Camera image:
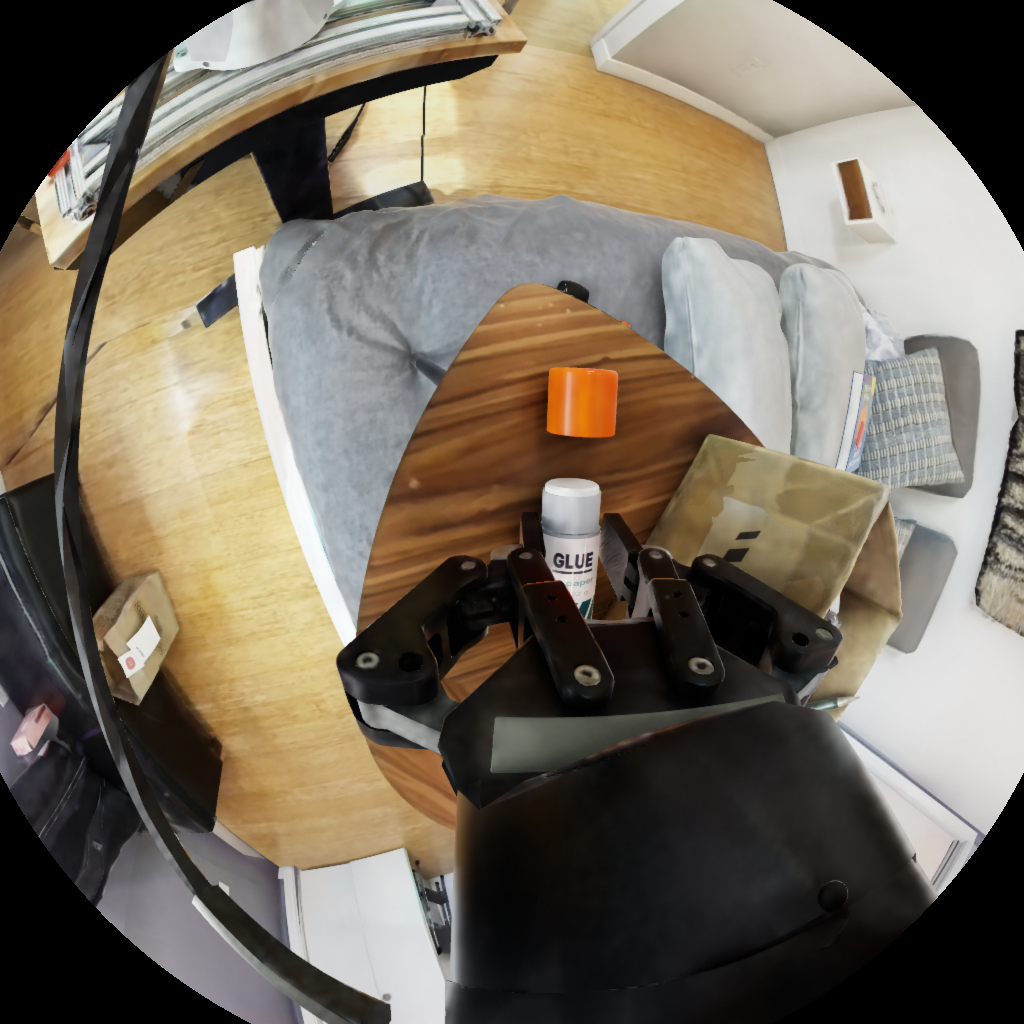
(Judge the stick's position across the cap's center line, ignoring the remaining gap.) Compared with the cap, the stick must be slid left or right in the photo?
Right

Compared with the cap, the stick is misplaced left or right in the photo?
Left

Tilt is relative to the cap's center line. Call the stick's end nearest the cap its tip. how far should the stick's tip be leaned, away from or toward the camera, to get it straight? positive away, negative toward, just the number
-2°
